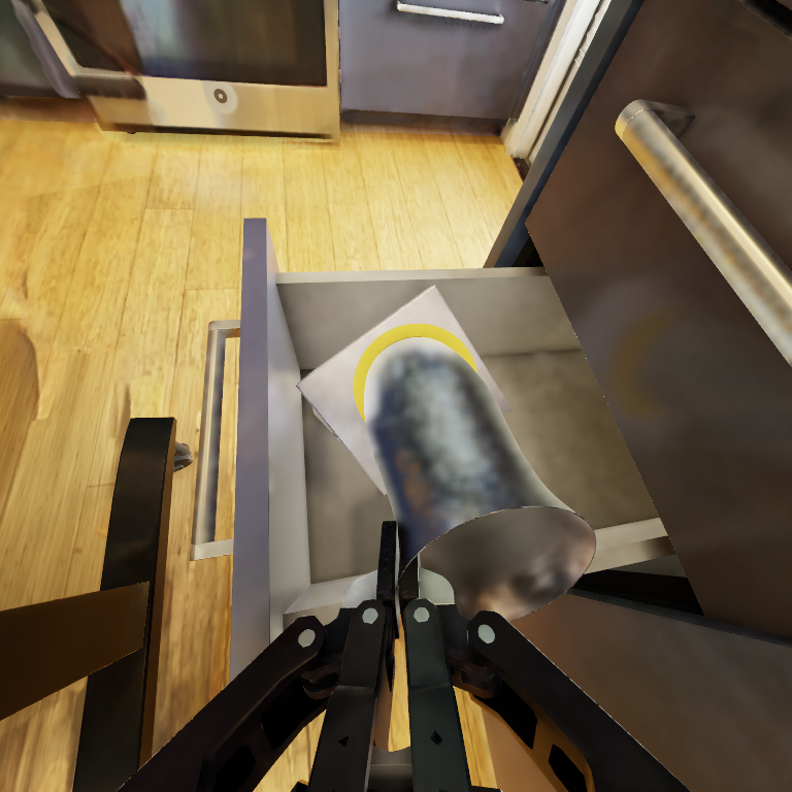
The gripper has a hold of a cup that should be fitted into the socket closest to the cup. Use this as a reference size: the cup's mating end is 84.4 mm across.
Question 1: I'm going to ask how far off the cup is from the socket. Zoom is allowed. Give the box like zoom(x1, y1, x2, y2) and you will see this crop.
zoom(260, 230, 730, 700)
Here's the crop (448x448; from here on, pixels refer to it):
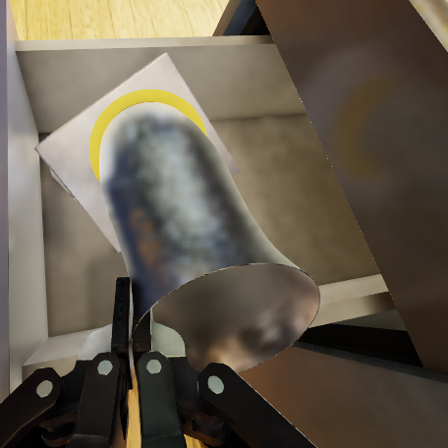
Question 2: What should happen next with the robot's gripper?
Tilt the cup's back end 5 deg left and 17 deg up in the image, pivoting on its leading end. Move the cup 4 mm right and 7 mm down in the image. Then slide it straight in.
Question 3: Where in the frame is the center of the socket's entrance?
(149, 150)
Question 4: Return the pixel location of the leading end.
(147, 146)
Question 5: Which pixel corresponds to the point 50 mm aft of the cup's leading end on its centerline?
(161, 179)
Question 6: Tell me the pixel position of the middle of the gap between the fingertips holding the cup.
(134, 292)
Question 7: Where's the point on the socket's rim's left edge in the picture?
(101, 151)
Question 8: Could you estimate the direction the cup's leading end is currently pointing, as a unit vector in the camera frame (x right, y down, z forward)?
[-0.15, -0.51, 0.85]
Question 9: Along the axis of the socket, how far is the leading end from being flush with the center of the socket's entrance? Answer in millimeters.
Hard to tell when looking along the axis: about 0 to 27 mm. A look from the side would settle it.
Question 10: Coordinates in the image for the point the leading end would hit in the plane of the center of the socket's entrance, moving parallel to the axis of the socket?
(145, 142)
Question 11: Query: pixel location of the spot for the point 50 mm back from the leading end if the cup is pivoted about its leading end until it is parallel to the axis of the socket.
(156, 160)
